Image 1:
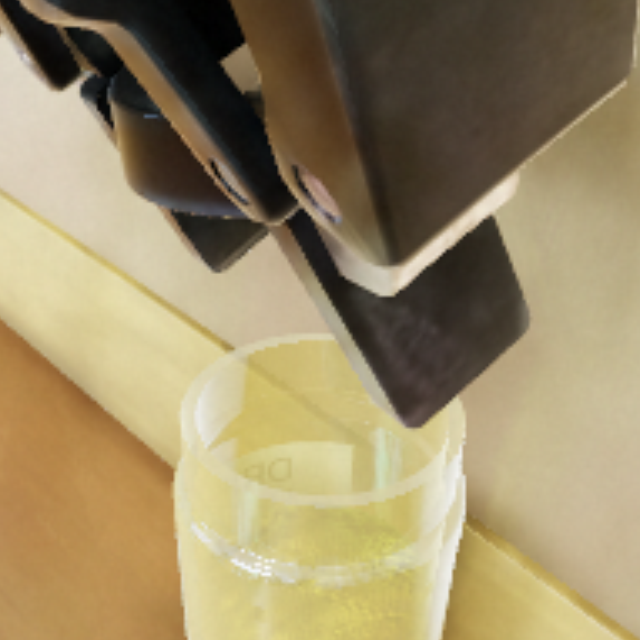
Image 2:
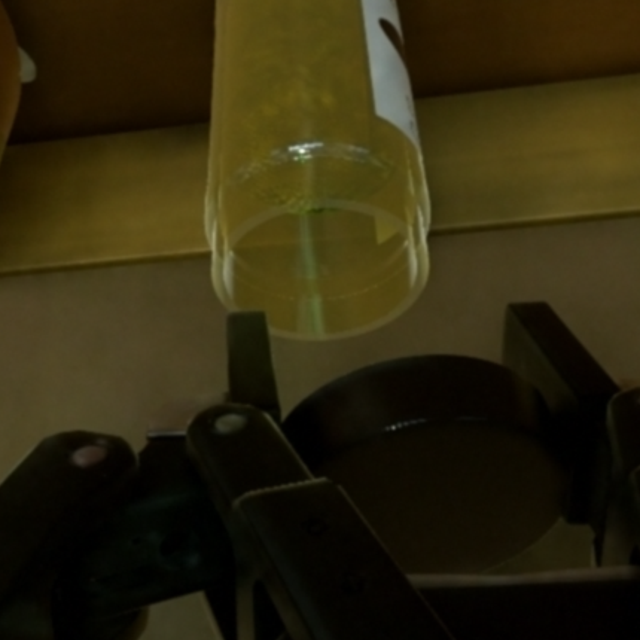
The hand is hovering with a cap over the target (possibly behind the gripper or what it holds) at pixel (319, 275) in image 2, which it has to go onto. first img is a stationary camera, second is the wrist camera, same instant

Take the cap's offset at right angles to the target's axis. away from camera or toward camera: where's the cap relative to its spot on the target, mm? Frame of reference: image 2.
away from camera, 4.4 mm
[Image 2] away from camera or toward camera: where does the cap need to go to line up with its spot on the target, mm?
toward camera, 4.4 mm
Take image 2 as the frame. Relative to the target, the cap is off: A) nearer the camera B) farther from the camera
B
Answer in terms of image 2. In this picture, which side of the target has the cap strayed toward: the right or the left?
It has strayed toward the right.
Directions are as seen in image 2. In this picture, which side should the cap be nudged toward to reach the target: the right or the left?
It should be nudged toward the left.
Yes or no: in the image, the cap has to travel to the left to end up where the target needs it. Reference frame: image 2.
Yes
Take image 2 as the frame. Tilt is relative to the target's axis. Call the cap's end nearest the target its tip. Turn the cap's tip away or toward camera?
toward
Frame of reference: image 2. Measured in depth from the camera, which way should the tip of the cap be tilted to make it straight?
Toward the camera
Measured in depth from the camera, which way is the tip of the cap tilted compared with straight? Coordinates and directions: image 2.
Away from the camera
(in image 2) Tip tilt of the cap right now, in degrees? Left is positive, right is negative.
+6°
